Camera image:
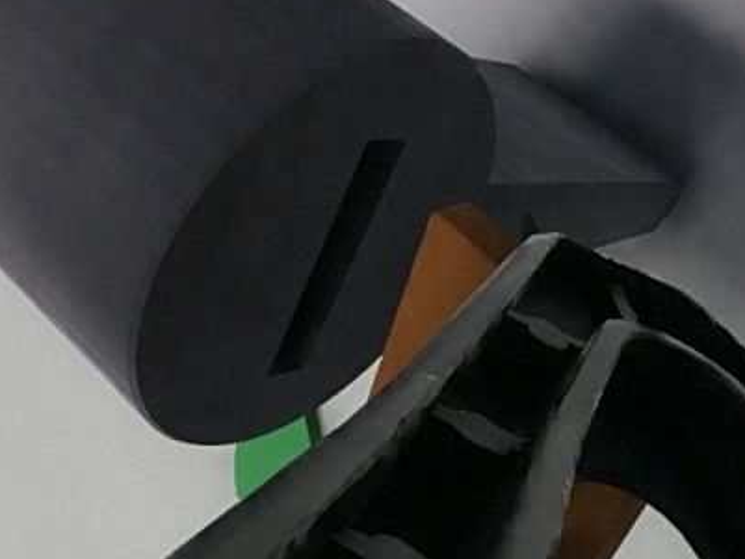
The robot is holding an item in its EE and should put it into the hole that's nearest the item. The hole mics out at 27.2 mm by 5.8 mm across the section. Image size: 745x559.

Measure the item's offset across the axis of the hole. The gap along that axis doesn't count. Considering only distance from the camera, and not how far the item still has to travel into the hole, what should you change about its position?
Move it farther from the camera

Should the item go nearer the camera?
No

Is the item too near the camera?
Yes

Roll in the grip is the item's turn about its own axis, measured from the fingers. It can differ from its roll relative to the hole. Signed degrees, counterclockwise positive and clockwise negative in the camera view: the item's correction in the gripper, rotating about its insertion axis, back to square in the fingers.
-11.2°

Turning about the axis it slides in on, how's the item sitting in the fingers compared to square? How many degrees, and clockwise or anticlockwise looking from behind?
11.2 degrees anticlockwise

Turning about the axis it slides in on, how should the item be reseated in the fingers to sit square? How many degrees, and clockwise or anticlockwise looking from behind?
11.2 degrees clockwise

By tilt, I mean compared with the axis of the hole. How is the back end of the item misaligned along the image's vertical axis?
Tilted down

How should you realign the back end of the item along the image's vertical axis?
Tilt it up

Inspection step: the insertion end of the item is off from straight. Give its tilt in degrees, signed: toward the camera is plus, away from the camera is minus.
-3.7°

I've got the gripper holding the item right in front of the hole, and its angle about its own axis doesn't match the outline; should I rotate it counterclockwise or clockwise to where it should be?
Rotate it 11.6° clockwise.
